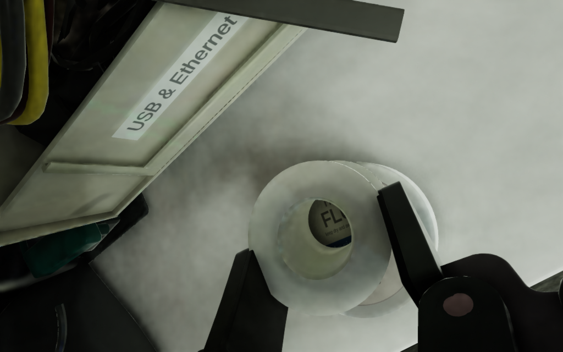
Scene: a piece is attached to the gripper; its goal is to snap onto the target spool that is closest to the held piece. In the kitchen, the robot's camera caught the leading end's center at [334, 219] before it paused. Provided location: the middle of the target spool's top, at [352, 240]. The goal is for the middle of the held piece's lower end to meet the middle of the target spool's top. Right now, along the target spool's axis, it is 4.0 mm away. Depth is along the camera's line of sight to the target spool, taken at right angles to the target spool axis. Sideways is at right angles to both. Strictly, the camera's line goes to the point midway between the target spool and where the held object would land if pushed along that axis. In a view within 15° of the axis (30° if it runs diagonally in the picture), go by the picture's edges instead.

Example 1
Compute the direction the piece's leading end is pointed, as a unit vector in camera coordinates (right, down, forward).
[0.35, -0.02, 0.94]
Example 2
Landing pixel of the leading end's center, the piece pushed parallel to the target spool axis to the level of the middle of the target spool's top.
[337, 217]
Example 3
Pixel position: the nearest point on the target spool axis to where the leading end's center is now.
[349, 242]
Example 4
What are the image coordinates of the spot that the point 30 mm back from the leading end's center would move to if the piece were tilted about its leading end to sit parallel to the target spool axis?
[301, 232]
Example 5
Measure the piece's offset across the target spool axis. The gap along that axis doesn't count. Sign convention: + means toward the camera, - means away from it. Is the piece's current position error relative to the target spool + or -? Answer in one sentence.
The error is -.
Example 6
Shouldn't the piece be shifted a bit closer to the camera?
Yes
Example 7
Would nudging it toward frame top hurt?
Yes
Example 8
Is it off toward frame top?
Yes
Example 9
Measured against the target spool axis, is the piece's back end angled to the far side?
No
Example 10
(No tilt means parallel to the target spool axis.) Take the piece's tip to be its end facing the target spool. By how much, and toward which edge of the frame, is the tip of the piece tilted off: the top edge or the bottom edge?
4° toward the top edge
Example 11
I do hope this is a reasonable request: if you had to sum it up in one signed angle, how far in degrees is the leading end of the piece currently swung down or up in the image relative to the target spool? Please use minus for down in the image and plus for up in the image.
+4°
